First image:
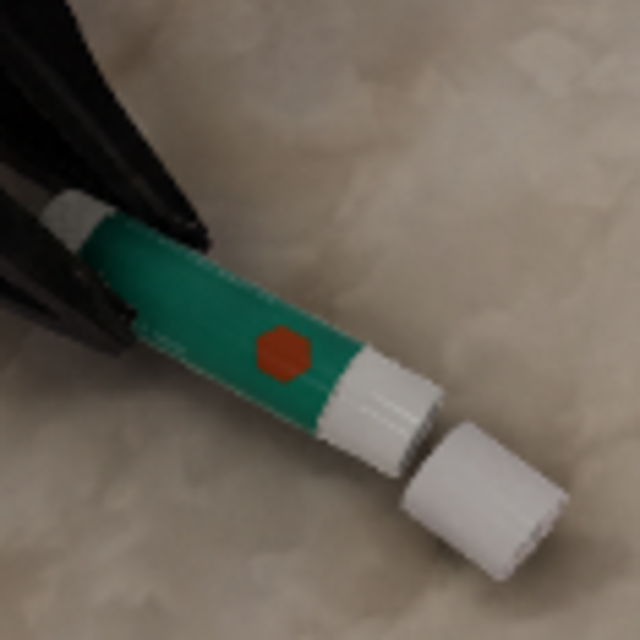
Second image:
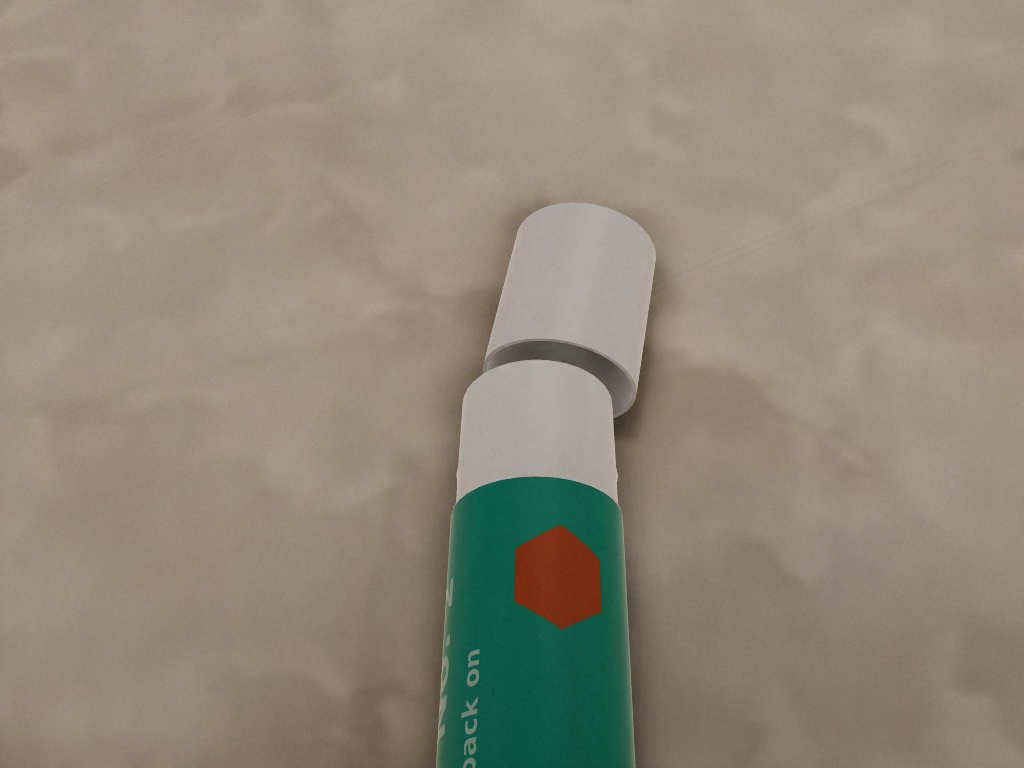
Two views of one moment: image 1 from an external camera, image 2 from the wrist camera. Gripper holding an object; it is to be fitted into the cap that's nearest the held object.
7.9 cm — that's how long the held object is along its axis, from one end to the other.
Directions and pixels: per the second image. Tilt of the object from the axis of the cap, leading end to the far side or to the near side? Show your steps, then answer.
If it were straight, the object would be seen about 60° from end-on
It's seen about 54° from end-on
Its rear end leans 60 - 54 = 6° to the near side, so its leading end points to the far side
=> far side
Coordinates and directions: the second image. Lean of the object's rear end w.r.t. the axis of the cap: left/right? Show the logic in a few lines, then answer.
Leading end at (537, 403)
30 mm back along its center line: (536, 641)
If it were straight, that would be at (486, 645)
The difference has a component of 47.5 px right
At about 9.64 px/mm, that's 47.5 / 9.64 = 4.9 mm
Its rear end leans asin(4.9 / 30) = 9° that way, so its leading end points left
=> right
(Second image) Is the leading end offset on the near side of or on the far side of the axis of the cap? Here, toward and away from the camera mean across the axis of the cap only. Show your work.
The second image: leading end at (537, 403), cap at (558, 383)
The first image: leading end at (420, 434), cap at (436, 465)
Let g be the gap along the axis, d the offset away from the second image's camera, and s the offset to the right in the second image
s ≈ -2.1 mm
In the second image it looks 2.9 mm out along the axis: 0.85 g + 0.52 d = 2.9
In the first image it looks 5.5 mm out along the axis: 0.98 g - 0.19 d + 0.04 s = 5.5
Solving: g = 5.1 mm, d = -2.8 mm
=> near side
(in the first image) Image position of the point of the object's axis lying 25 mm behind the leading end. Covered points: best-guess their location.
(300, 368)
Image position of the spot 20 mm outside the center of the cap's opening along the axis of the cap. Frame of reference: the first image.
(351, 401)
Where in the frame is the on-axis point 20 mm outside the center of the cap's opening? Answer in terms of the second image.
(529, 529)
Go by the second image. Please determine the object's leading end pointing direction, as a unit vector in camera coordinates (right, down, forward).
[0.02, -0.80, 0.60]
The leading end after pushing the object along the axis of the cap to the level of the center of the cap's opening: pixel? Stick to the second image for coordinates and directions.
(544, 368)
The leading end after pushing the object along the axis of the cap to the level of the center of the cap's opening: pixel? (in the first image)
(443, 451)
